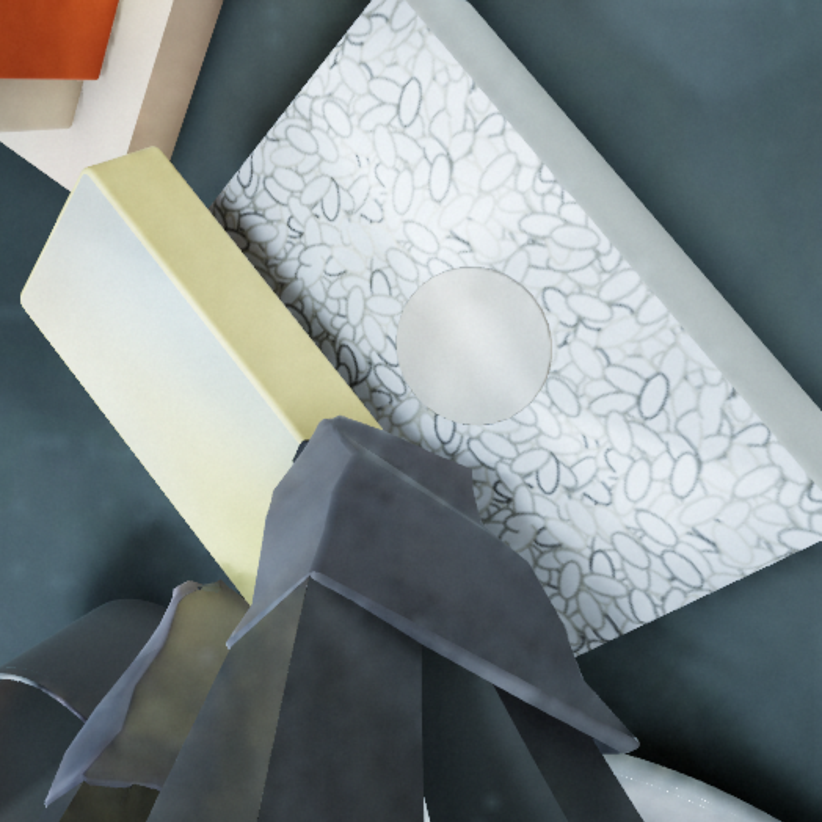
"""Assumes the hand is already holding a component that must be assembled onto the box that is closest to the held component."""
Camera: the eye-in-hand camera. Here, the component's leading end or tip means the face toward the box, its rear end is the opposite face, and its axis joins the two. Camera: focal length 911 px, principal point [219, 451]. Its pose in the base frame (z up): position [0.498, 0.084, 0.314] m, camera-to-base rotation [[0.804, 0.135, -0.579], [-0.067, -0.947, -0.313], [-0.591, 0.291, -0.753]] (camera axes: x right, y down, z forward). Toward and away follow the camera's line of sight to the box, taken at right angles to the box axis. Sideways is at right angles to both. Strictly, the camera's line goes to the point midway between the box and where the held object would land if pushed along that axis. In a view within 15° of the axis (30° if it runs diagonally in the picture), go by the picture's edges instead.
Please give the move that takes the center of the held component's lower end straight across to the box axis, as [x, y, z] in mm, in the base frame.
[16.3, 12.7, 0.0]
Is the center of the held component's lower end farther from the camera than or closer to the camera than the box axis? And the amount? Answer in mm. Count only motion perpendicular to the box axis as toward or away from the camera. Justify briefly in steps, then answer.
Leading end at [306, 458], box at [468, 348]
Gap along the axis ≈ 8.6 mm
Pushed straight on, it lands at [341, 438]
Its miss has a component of 153.9 px farther from the camera
Scale that way ≈ 7.48 px/mm
Offset = 153.9 / 7.48 = 20.6 mm
Answer: Farther, 20.6 mm
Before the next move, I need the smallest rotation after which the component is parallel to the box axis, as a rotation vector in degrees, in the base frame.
[-10, 6, 0]
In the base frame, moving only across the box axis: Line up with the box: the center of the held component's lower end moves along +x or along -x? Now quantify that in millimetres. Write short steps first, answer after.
Move down in the image ≈ -2.0 mm, along [0.53, -0.85, 0.00]
Move farther from the camera ≈ -20.6 mm, along [-0.85, -0.53, 0.00]
x: -2.0 × 0.53 + -20.6 × -0.85 = 16.4 mm
Answer: +x, 16.4 mm
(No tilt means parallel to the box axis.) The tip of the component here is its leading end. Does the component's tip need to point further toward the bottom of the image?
Yes
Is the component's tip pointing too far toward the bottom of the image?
No
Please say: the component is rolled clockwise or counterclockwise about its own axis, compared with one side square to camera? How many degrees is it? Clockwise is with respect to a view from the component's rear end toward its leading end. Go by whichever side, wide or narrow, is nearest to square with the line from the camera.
Counterclockwise, 2 degrees
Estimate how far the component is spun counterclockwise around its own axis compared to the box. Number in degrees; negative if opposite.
-1
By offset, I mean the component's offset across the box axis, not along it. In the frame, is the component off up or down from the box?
down
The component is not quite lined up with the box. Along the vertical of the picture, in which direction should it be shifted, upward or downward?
Upward
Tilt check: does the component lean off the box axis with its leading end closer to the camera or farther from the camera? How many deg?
Closer, 10 degrees
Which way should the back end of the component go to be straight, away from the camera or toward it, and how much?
Toward the camera, 10 degrees.
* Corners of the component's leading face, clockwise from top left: [155, 139], [597, 694], [441, 741], [79, 274]
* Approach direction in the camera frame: [0.59, -0.29, 0.75]
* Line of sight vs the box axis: 25 degrees
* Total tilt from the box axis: 12 degrees
